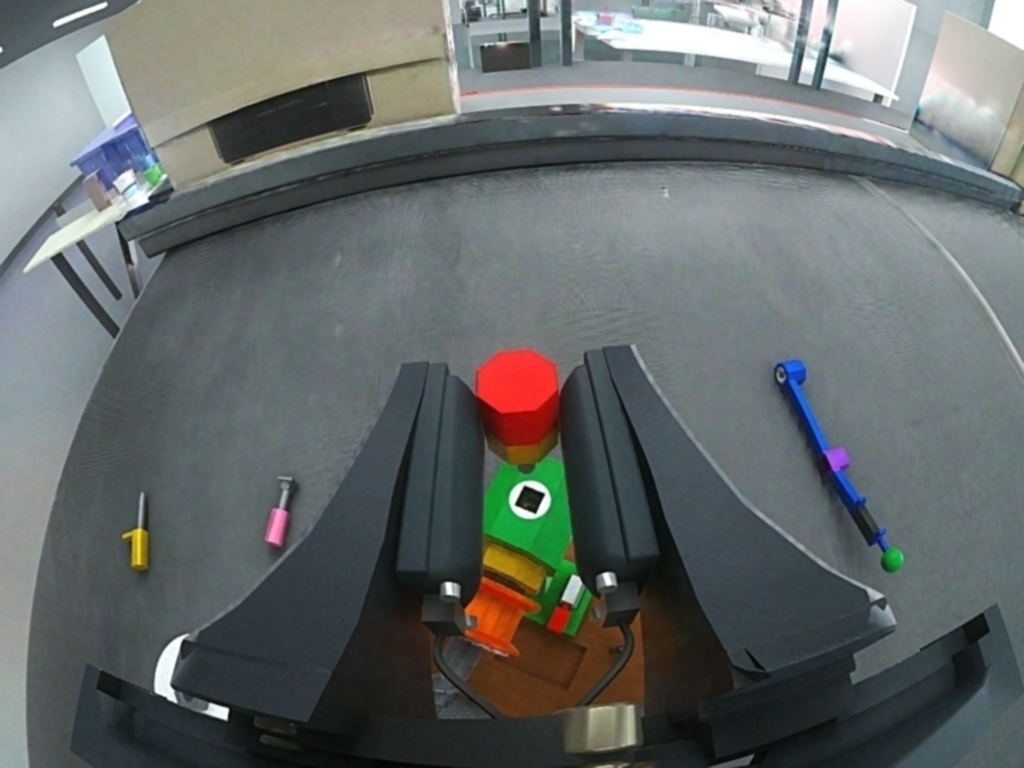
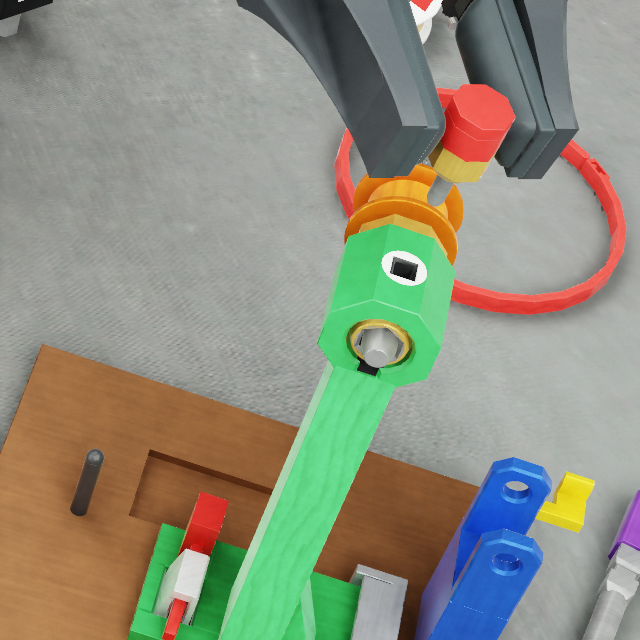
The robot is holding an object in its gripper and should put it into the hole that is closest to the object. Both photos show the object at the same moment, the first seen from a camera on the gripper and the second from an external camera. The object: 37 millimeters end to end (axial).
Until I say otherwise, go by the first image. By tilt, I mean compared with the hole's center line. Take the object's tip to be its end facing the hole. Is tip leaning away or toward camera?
toward
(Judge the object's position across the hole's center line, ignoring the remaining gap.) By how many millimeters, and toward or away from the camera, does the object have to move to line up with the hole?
0.8 mm away from the camera.
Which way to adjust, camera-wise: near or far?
Far.
